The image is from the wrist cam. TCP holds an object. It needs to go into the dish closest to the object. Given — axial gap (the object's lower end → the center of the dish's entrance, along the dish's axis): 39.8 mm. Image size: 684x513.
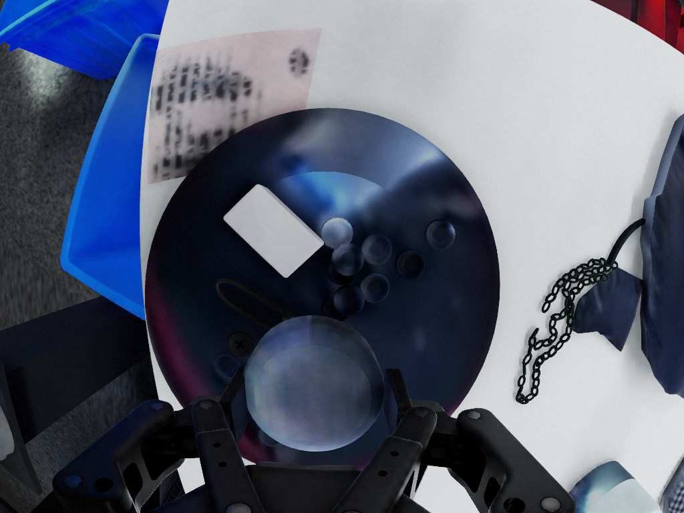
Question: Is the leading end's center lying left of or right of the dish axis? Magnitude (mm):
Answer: 7.1 mm right
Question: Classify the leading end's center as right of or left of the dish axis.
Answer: right
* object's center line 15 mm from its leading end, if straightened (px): (310, 391)
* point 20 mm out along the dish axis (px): (311, 330)
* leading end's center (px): (313, 377)
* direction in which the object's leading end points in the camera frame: [-0.02, -0.07, 1.00]
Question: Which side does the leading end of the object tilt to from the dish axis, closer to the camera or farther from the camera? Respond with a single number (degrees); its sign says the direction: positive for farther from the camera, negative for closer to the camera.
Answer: 1.9
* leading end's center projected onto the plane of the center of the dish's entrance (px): (319, 348)
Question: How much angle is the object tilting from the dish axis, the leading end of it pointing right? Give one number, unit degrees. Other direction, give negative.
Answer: -1.3
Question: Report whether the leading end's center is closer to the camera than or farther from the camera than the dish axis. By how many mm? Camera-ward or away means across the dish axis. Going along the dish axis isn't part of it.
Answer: 17.3 mm farther
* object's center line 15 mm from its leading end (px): (311, 390)
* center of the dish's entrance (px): (315, 319)
